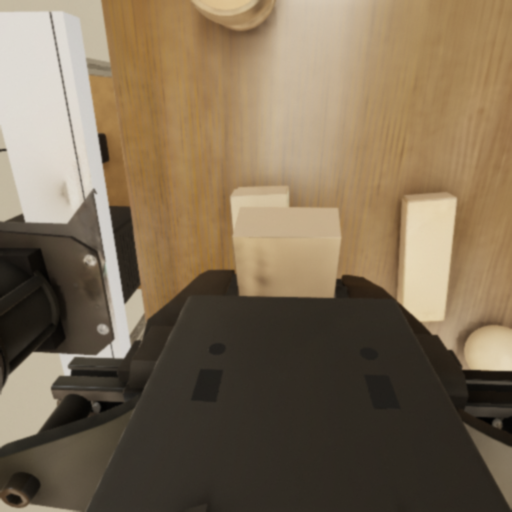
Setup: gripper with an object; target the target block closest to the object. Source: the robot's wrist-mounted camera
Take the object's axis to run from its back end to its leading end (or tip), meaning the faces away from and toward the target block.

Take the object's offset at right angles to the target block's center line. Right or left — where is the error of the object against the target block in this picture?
Right
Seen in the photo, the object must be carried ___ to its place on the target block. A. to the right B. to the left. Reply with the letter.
B
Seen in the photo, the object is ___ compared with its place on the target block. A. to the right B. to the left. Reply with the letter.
A
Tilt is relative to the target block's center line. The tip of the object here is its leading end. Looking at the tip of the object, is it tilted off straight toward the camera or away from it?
Toward
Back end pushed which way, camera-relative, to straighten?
Toward the camera.
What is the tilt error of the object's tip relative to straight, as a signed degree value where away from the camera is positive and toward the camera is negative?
-15°
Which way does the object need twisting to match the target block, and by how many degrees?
Counterclockwise, 2°
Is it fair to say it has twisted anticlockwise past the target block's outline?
No
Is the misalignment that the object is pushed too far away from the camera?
No
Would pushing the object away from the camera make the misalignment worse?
No
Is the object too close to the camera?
Yes.
